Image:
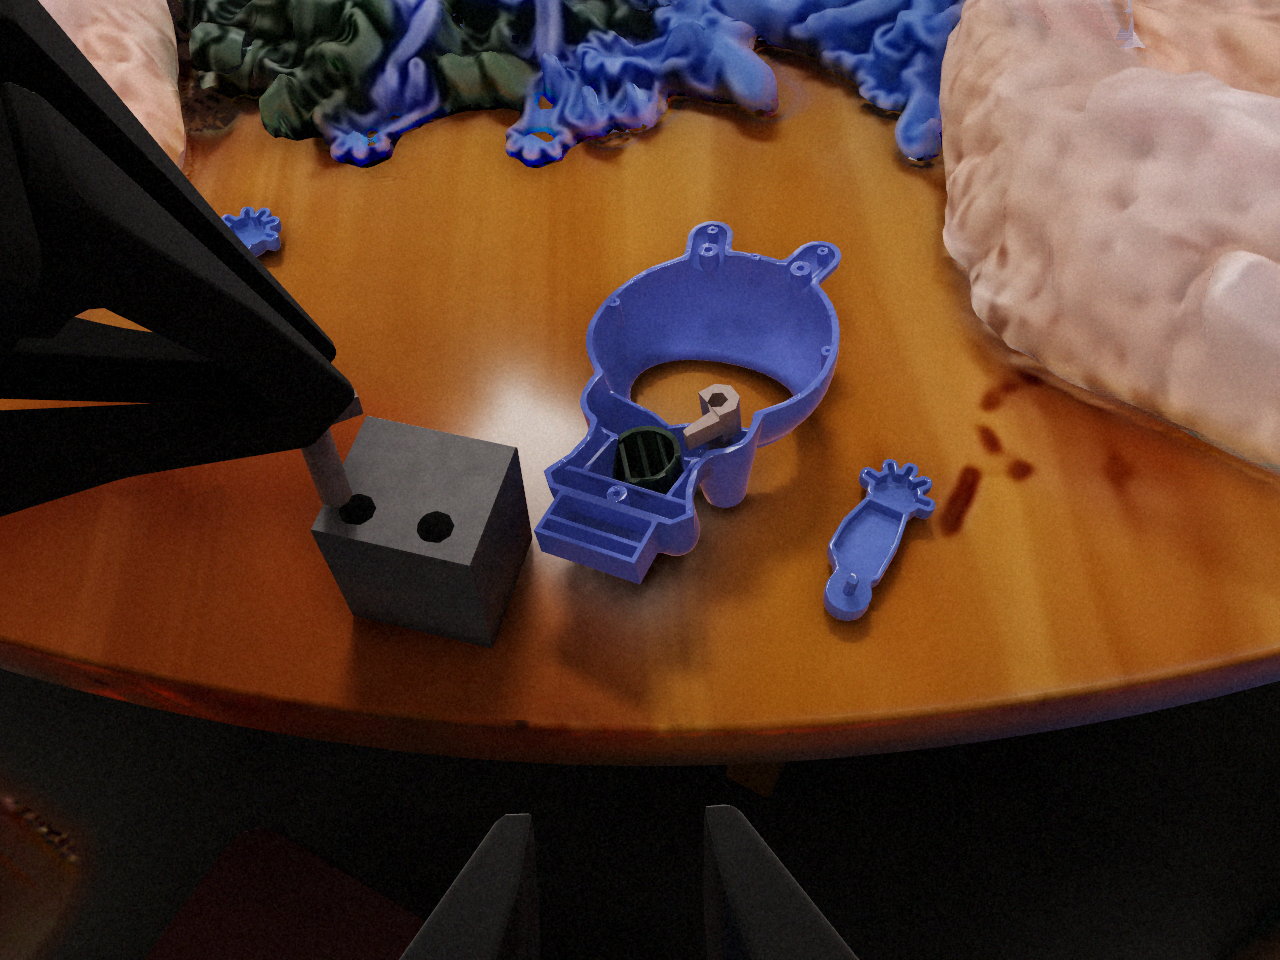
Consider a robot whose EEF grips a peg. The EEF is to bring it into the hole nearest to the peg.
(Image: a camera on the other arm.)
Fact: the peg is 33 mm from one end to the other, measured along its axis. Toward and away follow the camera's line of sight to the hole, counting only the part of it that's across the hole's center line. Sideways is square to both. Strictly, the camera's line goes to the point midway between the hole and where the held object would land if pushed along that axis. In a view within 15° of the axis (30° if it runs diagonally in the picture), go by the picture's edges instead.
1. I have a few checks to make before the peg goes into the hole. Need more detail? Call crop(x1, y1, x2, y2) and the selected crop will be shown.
crop(270, 430, 390, 550)
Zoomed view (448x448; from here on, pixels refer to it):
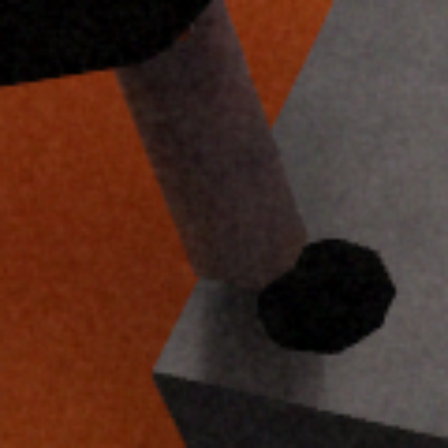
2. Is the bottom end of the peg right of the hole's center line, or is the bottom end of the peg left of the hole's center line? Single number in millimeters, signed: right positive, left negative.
-2.7
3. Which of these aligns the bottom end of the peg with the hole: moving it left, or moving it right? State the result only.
right
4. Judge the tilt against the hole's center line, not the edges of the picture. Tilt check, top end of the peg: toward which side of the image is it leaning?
Right
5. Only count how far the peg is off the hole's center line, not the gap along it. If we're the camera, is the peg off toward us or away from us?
away from us
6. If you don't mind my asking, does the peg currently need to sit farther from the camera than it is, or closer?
closer
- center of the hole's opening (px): [326, 296]
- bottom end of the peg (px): [247, 243]
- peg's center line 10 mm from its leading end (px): [207, 136]
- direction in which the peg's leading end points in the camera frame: [-0.02, 0.57, 0.82]
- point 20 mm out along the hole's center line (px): [240, 89]
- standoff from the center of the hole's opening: 3.4 mm
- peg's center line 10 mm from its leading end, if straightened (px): [202, 140]
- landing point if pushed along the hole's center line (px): [262, 276]
